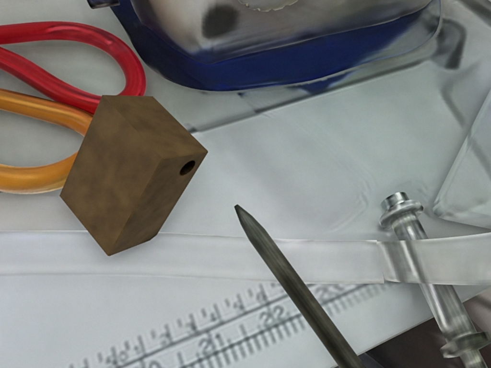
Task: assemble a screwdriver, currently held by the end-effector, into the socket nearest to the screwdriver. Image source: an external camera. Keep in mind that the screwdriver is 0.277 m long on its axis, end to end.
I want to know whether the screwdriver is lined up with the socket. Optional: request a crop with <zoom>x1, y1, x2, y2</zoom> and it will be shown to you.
<zoom>120, 110, 320, 310</zoom>
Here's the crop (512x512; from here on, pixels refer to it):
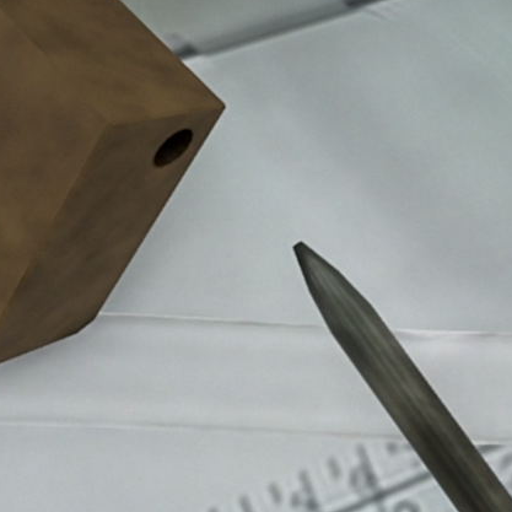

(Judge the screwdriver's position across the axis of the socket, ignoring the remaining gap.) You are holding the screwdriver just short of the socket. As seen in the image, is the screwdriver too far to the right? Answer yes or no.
Yes

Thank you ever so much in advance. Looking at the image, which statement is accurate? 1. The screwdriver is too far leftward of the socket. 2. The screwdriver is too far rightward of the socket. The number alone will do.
2

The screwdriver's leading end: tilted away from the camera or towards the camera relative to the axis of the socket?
towards

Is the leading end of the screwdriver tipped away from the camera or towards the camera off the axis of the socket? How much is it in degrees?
towards, 4.0°

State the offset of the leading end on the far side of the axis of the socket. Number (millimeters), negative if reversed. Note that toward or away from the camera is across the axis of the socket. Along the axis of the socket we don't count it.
-4.9

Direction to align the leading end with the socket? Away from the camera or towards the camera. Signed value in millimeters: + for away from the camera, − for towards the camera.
+4.9
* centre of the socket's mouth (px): (173, 147)
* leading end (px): (296, 243)
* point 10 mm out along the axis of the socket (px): (219, 195)
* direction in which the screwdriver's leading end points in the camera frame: [-0.57, -0.79, 0.23]
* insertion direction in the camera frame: [-0.68, -0.67, 0.29]
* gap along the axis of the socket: 24.1 mm
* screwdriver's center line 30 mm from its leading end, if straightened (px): (462, 412)
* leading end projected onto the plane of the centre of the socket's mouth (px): (178, 122)
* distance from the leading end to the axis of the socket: 5.7 mm
